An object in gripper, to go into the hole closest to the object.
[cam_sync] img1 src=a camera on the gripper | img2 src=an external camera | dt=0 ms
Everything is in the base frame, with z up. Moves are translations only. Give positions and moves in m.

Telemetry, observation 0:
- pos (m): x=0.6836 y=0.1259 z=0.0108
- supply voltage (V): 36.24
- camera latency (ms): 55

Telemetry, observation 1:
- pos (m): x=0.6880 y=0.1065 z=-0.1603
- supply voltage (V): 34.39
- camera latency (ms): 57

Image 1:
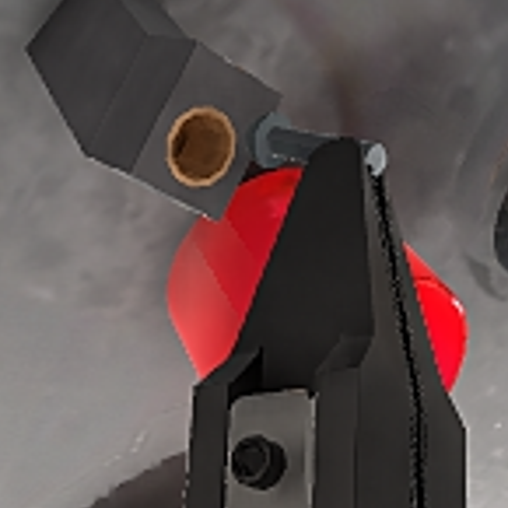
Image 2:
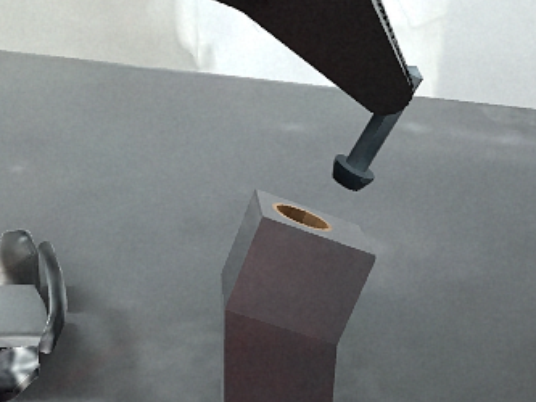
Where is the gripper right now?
x=0.6880 y=0.1065 z=-0.1603
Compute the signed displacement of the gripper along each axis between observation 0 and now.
x=0.0044 y=-0.0194 z=-0.1711
